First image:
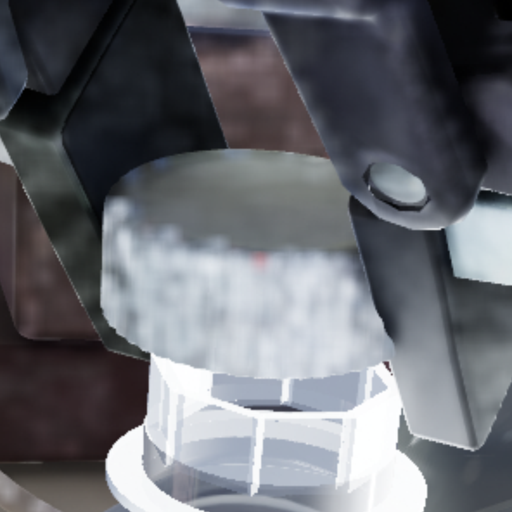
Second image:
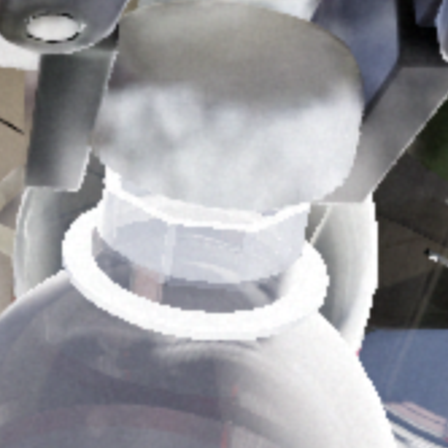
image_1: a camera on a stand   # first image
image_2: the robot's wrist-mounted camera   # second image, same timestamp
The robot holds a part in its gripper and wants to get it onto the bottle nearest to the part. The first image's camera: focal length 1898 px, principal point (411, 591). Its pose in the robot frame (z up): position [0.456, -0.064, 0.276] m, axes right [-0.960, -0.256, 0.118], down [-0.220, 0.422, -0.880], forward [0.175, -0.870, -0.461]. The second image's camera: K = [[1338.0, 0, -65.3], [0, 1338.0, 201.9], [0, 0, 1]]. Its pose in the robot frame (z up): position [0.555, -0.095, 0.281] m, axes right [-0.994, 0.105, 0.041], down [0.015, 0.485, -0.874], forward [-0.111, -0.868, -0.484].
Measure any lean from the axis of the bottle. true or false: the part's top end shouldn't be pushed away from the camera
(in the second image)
false
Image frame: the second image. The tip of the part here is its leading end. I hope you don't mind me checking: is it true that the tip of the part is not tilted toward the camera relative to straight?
Yes
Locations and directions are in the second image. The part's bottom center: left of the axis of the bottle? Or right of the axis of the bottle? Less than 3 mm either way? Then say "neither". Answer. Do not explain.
neither
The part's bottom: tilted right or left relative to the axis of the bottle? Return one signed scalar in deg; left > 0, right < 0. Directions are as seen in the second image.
1
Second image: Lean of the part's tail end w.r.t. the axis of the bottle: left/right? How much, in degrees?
right, 1°
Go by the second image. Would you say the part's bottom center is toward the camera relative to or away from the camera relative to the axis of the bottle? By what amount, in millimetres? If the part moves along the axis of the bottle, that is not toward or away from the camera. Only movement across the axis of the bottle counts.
toward, 3.7 mm
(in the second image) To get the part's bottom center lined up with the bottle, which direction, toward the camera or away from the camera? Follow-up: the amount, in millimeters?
away, 3.7 mm
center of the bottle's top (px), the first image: (277, 371)
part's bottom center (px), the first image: (262, 313)
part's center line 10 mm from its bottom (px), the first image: (268, 211)
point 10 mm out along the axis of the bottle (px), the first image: (286, 272)
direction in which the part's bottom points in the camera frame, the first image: [-0.10, 0.85, 0.51]
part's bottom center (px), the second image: (215, 141)
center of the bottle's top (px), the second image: (205, 179)
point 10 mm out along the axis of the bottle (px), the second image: (217, 102)
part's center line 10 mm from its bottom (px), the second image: (229, 61)
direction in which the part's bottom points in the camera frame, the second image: [-0.04, 0.84, 0.54]
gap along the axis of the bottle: 6.9 mm
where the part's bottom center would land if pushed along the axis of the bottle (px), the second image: (207, 194)
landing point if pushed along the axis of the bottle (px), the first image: (256, 381)
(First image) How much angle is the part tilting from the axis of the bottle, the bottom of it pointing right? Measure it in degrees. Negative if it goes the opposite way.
1
